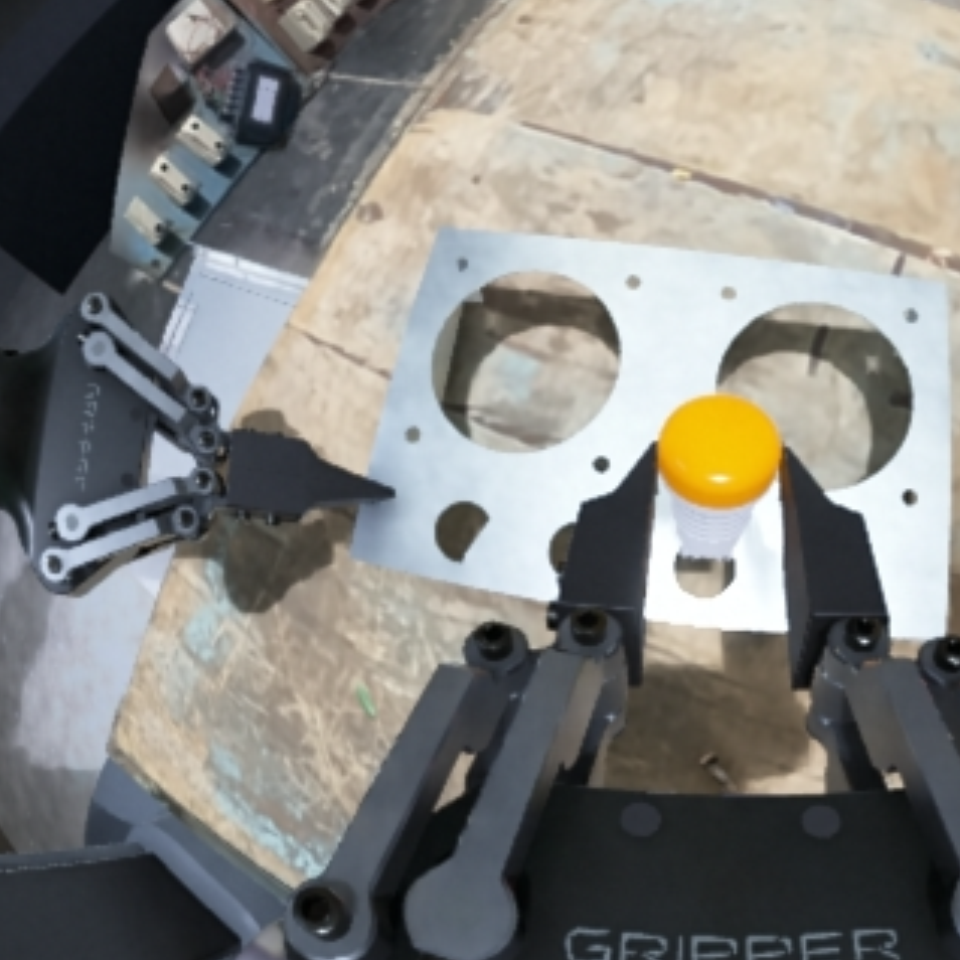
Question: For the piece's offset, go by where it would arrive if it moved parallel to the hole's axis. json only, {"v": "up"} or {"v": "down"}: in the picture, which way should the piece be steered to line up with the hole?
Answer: {"v": "down"}
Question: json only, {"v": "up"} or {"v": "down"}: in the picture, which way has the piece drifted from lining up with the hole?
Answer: {"v": "up"}
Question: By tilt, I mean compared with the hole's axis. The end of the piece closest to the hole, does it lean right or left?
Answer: It leans left.
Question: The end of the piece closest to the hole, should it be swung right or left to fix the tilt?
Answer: It should be swung right.
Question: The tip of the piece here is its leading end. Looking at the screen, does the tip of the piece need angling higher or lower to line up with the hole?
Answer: Higher
